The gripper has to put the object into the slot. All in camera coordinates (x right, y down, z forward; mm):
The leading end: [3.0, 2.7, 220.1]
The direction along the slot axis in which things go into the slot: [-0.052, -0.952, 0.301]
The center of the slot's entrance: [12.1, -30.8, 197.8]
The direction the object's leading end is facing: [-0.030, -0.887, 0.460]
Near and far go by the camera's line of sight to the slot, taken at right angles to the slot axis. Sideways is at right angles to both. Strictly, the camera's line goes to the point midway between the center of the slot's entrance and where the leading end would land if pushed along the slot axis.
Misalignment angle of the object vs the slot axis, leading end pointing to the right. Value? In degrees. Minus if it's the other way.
0.6
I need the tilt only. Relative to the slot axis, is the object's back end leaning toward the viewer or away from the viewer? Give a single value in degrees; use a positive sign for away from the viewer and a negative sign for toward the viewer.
-9.9
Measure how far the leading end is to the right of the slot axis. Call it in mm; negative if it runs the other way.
-12.3
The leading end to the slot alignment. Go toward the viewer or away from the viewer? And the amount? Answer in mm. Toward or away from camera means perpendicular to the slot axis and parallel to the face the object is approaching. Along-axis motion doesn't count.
30.7 mm toward
